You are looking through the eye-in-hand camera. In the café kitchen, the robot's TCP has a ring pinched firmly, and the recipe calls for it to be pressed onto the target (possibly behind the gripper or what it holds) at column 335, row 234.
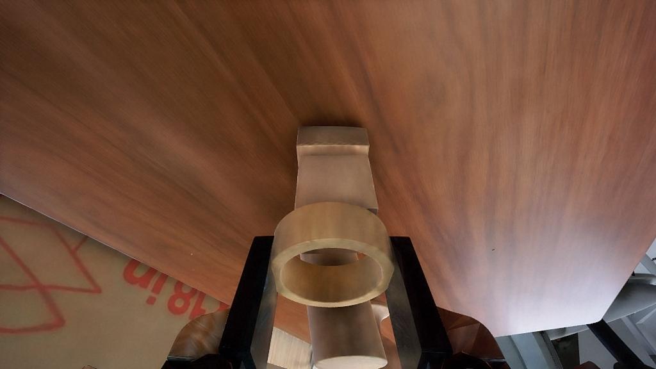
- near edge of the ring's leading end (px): (328, 200)
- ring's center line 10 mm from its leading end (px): (331, 264)
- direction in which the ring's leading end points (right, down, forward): [-0.01, -0.66, 0.76]
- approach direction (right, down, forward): [-0.02, -0.71, 0.71]
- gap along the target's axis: 2.5 mm
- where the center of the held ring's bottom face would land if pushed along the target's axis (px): (330, 234)
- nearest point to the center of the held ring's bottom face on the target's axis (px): (335, 239)
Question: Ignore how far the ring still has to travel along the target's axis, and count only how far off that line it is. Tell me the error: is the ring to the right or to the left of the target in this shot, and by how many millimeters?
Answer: To the left, 1.9 millimeters
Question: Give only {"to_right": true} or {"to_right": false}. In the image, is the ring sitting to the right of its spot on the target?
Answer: {"to_right": false}
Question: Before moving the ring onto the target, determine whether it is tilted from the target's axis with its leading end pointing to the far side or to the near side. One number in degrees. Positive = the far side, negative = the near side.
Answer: 4
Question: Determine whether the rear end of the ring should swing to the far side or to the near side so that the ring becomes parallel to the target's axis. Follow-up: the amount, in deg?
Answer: 4 degrees to the far side
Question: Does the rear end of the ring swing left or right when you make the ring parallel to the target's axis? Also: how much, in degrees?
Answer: 0 degrees
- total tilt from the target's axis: 4 degrees
